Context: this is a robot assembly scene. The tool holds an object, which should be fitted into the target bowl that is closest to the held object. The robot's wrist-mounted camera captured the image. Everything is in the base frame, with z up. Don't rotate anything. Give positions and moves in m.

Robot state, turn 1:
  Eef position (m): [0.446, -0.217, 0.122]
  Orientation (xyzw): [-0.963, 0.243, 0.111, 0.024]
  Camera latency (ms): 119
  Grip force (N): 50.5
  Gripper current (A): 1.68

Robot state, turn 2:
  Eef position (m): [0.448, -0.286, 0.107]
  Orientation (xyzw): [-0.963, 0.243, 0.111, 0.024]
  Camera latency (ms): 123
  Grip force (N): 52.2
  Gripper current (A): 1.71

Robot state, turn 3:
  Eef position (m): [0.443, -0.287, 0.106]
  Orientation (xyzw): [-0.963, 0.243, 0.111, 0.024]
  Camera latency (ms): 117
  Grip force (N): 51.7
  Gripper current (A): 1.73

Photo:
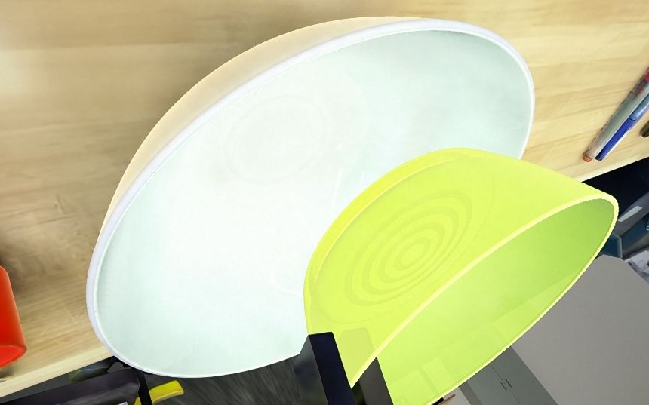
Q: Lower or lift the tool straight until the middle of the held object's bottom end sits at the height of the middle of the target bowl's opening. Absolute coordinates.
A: [0.443, -0.287, 0.100]
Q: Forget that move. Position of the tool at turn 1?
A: [0.446, -0.217, 0.122]
